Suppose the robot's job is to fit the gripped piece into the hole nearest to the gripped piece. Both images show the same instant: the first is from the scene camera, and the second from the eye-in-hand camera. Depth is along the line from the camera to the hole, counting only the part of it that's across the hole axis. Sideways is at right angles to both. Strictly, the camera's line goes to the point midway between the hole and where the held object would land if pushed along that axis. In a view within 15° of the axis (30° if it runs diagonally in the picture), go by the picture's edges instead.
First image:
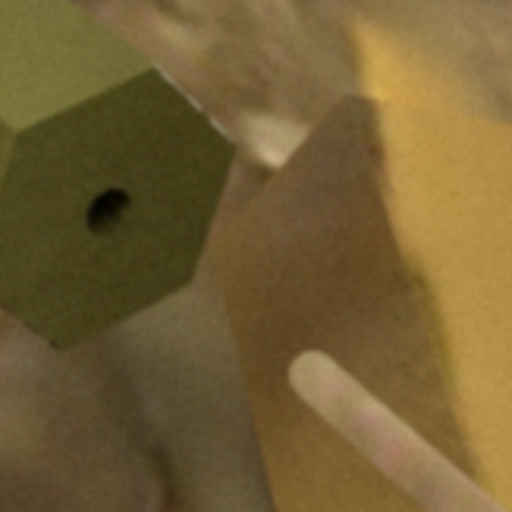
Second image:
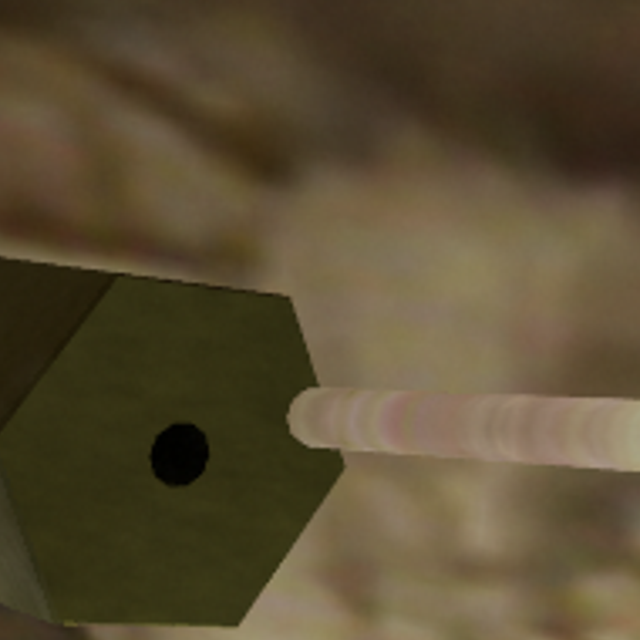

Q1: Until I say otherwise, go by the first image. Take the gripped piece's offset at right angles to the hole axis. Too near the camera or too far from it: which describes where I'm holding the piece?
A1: Too far from it.

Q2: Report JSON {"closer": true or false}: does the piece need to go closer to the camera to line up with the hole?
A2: {"closer": true}

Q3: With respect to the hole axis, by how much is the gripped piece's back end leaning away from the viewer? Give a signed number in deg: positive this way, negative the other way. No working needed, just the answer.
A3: 5

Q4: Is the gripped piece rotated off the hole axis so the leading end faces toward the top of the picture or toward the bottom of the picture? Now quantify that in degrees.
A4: 0°
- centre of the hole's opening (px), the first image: (109, 212)
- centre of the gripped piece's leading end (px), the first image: (297, 362)
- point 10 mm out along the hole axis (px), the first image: (169, 265)
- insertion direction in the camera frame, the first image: [-0.52, -0.35, 0.78]
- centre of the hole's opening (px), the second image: (180, 454)
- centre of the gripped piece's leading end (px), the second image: (303, 416)
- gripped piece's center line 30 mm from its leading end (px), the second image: (571, 431)
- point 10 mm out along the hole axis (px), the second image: (249, 471)
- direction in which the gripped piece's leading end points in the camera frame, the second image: [-0.68, 0.07, 0.73]
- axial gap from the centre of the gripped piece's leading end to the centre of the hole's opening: 2.23 cm
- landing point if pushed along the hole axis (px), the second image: (141, 383)
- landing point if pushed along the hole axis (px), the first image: (153, 235)

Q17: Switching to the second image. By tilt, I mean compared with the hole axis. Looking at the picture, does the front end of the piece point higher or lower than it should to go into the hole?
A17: lower

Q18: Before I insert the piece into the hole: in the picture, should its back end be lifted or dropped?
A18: Dropped
